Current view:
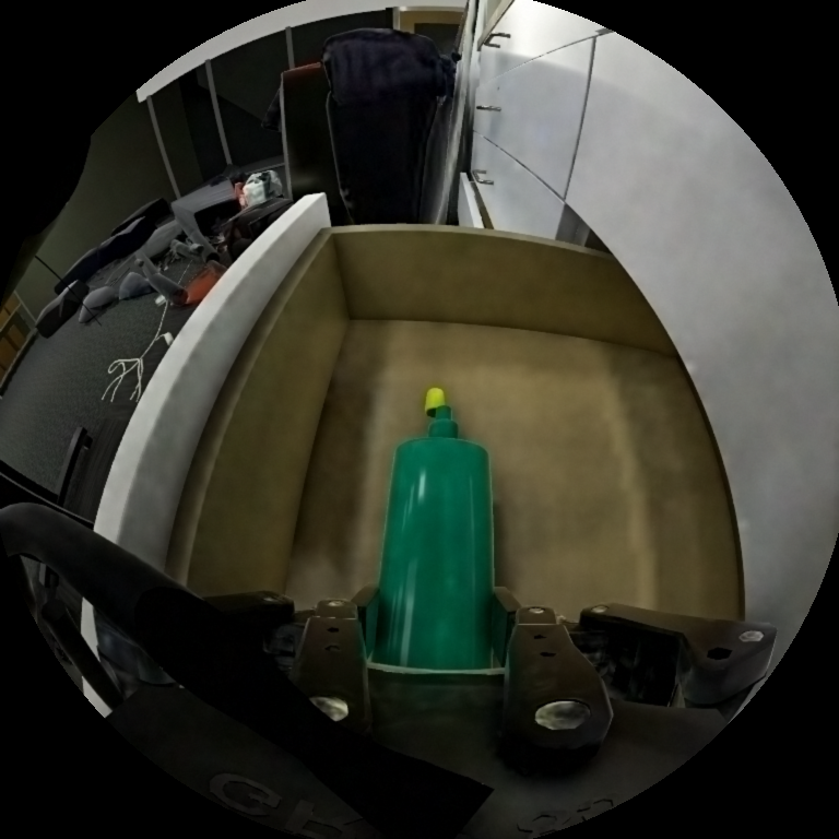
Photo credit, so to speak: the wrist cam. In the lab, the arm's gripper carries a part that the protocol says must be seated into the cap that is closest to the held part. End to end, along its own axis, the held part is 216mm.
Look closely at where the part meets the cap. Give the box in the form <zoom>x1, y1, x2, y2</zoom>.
<zoom>390, 360, 500, 470</zoom>
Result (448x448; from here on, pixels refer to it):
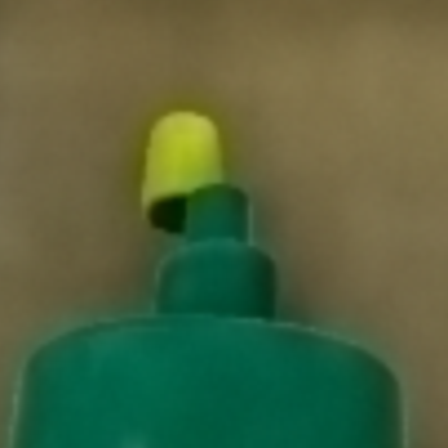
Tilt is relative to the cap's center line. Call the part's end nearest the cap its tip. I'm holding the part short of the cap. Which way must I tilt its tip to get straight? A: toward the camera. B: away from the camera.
A
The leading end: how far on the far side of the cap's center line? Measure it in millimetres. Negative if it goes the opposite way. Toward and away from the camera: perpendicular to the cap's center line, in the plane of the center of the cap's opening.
-8.3
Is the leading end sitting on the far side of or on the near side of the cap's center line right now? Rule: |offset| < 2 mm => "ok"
Near side
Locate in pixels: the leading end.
(218, 204)
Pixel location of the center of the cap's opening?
(183, 215)
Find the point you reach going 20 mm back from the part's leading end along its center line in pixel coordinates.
(215, 331)
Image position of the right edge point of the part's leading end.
(250, 205)
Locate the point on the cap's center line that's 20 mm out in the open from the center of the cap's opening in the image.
(179, 345)
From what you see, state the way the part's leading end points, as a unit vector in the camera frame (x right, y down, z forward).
[0.06, -0.80, 0.60]
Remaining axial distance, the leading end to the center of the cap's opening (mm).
3.2 mm
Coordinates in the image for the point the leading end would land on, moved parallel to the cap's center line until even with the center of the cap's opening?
(218, 184)
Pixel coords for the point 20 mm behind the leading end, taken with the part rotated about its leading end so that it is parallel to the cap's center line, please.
(217, 340)
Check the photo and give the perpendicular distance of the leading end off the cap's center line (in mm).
9.6 mm
